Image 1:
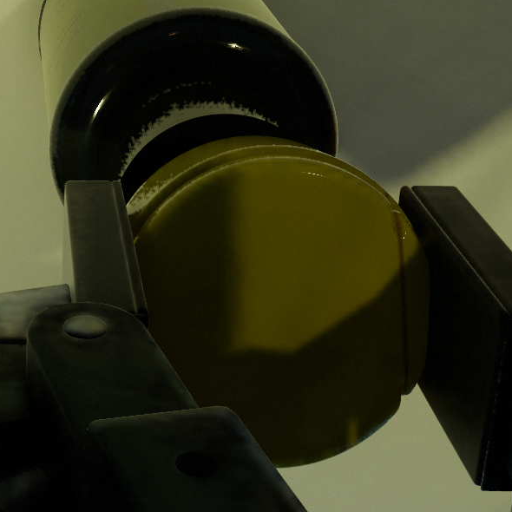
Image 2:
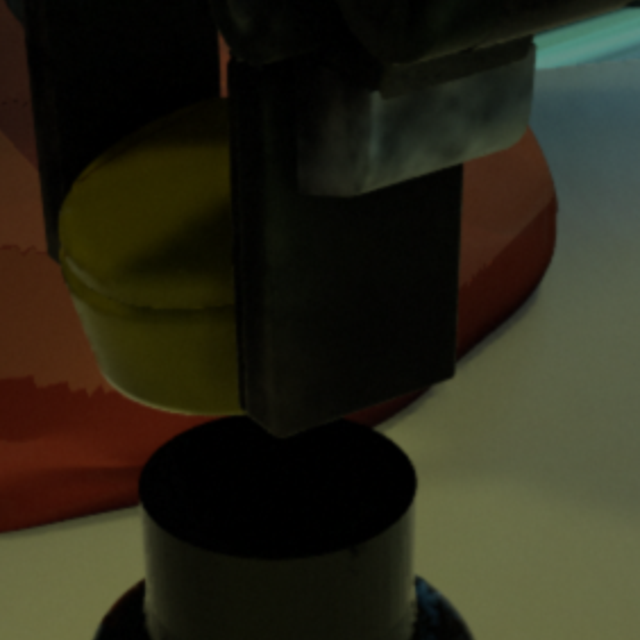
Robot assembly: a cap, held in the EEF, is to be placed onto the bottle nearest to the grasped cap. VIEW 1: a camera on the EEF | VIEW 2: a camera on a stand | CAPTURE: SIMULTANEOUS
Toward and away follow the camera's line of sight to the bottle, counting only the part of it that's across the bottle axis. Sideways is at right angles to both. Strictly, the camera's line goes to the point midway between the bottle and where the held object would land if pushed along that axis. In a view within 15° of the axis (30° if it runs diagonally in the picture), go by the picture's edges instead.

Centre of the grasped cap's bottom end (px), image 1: (250, 281)
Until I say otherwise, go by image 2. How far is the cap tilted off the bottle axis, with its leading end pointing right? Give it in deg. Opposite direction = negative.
11
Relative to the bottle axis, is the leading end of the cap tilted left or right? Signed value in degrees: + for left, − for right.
-11
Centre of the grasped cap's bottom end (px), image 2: (265, 304)
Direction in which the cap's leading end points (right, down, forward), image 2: [0.30, 0.76, 0.58]
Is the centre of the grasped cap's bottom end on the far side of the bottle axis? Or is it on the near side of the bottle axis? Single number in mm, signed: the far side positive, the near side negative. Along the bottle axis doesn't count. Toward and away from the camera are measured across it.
0.1
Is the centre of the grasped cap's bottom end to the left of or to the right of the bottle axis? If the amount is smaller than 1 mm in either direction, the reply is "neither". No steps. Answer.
neither
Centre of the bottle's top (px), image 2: (275, 480)
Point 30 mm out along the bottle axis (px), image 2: (269, 249)
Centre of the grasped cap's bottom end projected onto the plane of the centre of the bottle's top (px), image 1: (222, 211)
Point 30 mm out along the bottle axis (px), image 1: (256, 308)
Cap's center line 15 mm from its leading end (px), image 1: (275, 313)
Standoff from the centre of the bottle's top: 23.2 mm
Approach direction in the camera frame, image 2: [0.11, 0.84, 0.53]
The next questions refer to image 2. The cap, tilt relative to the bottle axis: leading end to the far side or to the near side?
Far side
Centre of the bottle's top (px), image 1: (219, 213)
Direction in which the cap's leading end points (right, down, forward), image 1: [-0.02, -0.11, 0.99]
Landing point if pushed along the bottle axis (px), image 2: (270, 480)
